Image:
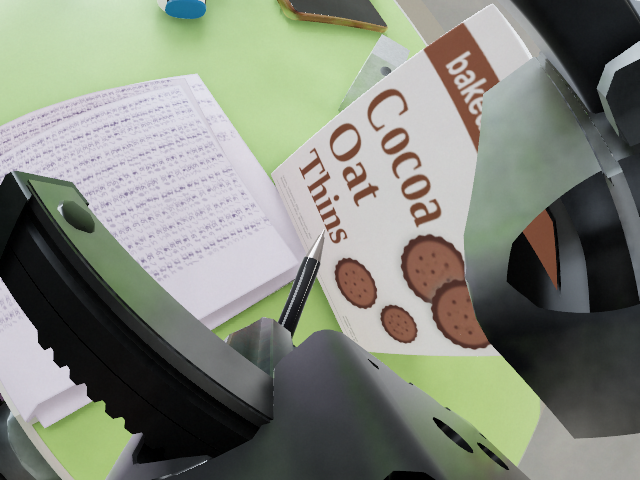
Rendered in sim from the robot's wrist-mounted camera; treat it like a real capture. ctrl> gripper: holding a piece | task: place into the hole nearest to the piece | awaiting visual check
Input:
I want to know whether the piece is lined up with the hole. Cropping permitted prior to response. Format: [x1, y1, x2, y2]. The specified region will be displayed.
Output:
[150, 0, 540, 390]
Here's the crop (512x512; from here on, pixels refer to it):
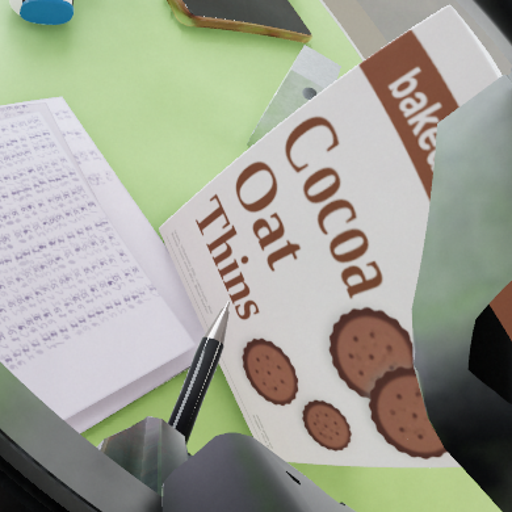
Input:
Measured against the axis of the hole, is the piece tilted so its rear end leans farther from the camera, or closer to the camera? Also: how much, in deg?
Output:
0°
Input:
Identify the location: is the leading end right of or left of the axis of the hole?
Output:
right
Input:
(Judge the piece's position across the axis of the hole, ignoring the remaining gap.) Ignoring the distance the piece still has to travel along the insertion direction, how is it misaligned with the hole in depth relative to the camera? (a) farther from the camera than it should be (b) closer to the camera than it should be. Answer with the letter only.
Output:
b
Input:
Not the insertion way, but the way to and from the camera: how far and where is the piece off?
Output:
9.4 mm too close to the camera
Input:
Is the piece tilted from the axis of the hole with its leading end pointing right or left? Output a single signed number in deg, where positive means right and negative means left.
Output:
-1
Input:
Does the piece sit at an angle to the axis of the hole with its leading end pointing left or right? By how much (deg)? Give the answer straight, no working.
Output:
left, 1°
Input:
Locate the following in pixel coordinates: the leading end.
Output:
[229, 300]
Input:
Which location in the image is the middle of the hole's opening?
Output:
[309, 93]
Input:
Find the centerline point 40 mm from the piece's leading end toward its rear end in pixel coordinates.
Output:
[185, 411]
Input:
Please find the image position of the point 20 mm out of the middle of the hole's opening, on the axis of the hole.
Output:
[302, 110]
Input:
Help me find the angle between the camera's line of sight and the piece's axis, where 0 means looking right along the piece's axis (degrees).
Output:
65°
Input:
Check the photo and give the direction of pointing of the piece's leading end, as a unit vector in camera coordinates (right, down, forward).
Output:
[0.34, -0.86, 0.39]
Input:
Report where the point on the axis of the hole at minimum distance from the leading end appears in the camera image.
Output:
[219, 308]
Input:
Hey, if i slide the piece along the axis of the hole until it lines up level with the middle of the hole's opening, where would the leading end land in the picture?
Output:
[318, 83]
